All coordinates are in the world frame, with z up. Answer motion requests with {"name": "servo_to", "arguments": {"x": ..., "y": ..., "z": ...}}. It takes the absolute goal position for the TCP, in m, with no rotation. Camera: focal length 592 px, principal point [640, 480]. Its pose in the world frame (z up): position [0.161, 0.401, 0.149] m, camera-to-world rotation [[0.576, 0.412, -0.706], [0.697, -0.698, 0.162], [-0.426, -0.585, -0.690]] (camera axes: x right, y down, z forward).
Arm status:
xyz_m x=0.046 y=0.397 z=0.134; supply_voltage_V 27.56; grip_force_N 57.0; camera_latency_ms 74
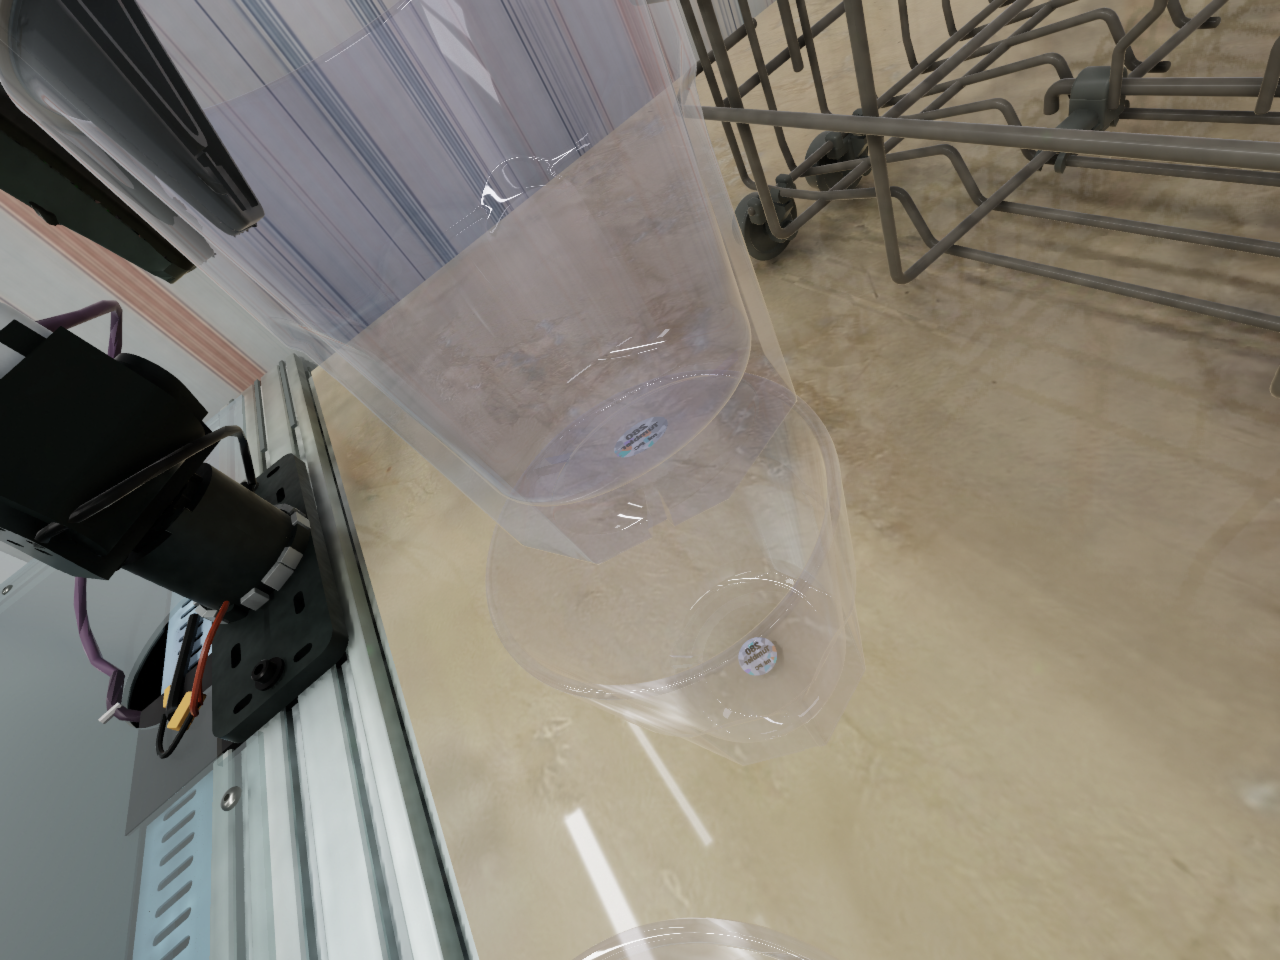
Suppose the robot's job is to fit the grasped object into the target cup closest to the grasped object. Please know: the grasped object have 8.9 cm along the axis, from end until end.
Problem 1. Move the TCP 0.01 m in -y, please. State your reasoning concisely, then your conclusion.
Now at x=0.046 y=0.397 z=0.134
Move by x=0.000 y=-0.010 z=0.000
x: 0.046 + 0.000 = 0.046
y: 0.397 - 0.010 = 0.387
z: 0.134 + 0.000 = 0.134
Final answer: {"name": "servo_to", "arguments": {"x": 0.046, "y": 0.387, "z": 0.134}}
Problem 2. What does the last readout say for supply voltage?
27.56 V
